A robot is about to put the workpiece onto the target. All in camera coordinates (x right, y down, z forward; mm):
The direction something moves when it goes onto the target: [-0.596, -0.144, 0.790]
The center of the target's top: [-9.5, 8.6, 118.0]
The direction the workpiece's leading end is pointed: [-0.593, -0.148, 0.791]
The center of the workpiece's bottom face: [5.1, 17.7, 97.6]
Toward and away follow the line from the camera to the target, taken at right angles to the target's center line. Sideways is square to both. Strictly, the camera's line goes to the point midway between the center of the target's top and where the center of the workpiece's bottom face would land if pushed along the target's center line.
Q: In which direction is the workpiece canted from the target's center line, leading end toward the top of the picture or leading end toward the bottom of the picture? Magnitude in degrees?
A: 0 deg

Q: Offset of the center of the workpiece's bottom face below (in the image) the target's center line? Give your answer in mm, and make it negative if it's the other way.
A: 5.2

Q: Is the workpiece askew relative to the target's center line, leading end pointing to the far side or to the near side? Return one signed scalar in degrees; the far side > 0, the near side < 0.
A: 0
